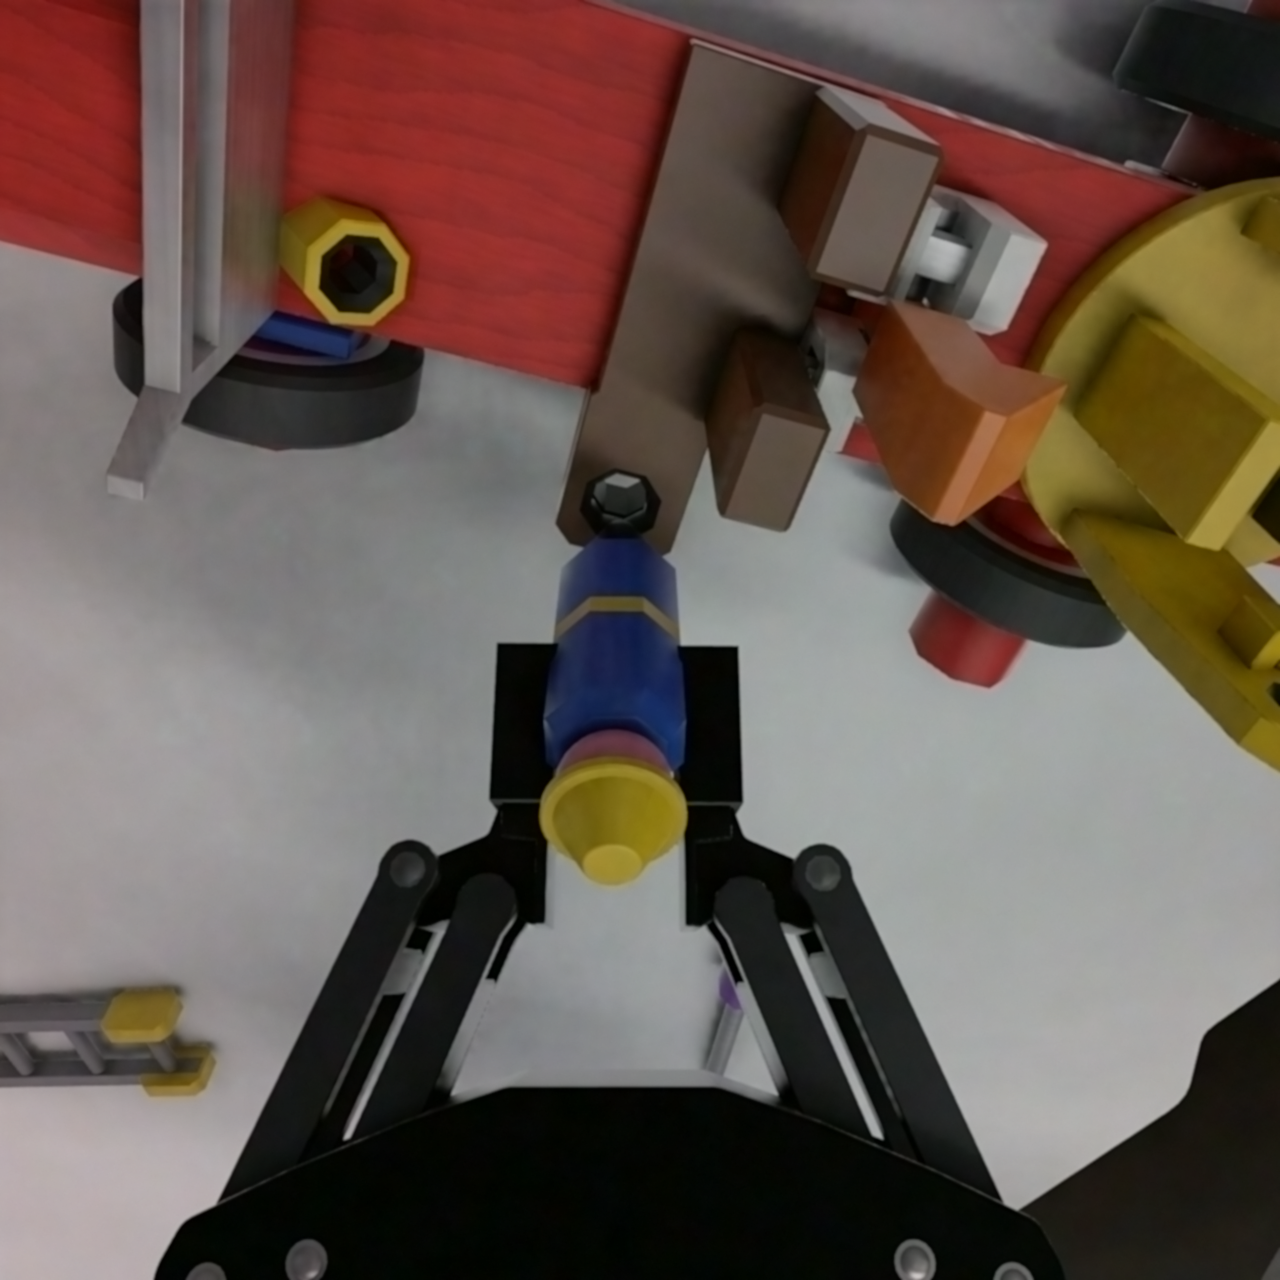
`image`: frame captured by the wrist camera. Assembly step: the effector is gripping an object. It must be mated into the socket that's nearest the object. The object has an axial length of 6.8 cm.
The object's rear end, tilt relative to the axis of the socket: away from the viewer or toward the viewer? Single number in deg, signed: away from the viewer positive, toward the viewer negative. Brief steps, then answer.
If it were straight, the object would be seen about 29° from end-on
It's seen about 29° from end-on
Its rear end leans 29 - 29 = 0°
Answer: 0
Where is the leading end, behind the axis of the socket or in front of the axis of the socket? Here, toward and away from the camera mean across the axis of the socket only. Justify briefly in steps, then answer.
Leading end at (619, 532), socket at (620, 506)
Gap along the axis ≈ 2.4 mm
Pushed straight in, it lands at (620, 524)
Its miss has a component of 18.4 px away from the viewer
Scale that way ≈ 5.7 px/mm
Offset = 18.4 / 5.7 = 3.2 mm
Answer: Behind
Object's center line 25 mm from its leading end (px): (617, 623)
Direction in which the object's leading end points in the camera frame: [0.00, -0.58, 0.82]
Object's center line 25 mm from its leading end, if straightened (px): (617, 623)
